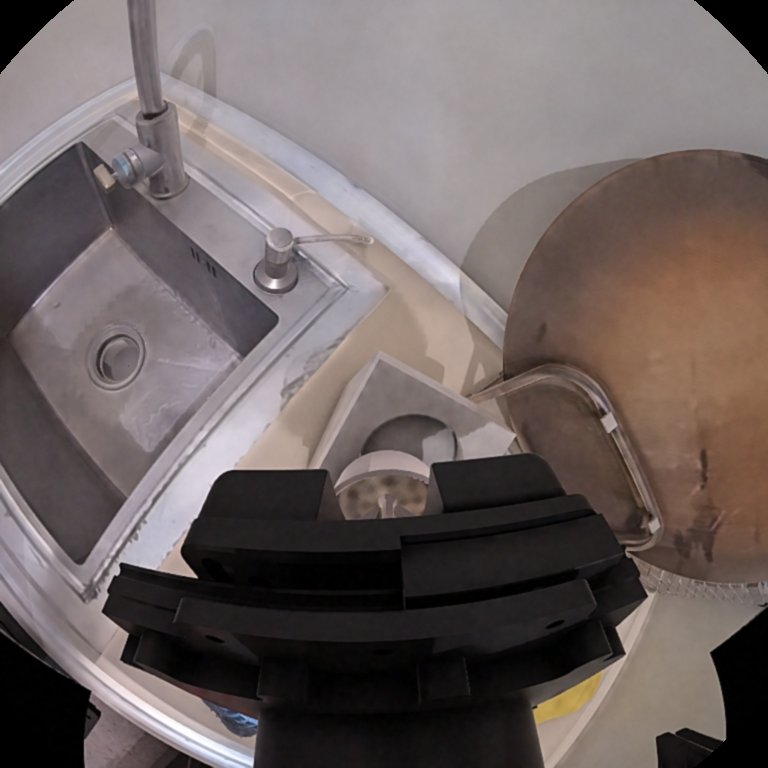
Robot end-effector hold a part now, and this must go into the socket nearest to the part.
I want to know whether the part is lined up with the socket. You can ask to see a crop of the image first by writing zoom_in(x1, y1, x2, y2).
zoom_in(270, 340, 550, 620)
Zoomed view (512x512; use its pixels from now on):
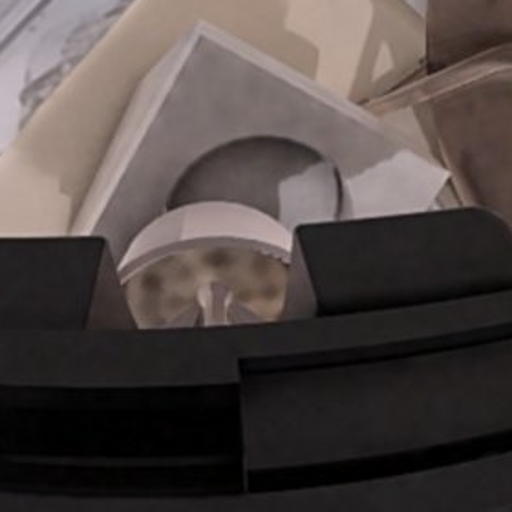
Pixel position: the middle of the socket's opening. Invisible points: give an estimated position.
[259, 227]
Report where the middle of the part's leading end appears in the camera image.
[214, 287]
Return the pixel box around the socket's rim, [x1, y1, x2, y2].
[162, 135, 353, 307]
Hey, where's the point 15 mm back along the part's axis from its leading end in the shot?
[215, 314]
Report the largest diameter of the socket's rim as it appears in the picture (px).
192 px
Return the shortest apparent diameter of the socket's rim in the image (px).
169 px
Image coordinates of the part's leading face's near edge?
[202, 201]
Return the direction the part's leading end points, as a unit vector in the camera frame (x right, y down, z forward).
[-0.02, -0.19, 0.98]
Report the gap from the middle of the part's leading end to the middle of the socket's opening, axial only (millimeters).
19.5 mm
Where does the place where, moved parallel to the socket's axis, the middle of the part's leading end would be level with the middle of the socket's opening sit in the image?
[212, 256]
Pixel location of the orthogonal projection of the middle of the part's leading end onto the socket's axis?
[265, 256]
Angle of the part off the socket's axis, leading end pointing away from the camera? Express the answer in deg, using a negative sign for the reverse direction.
2
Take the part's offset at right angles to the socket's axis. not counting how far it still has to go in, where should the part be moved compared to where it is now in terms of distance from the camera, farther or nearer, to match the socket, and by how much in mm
nearer, 8.6 mm
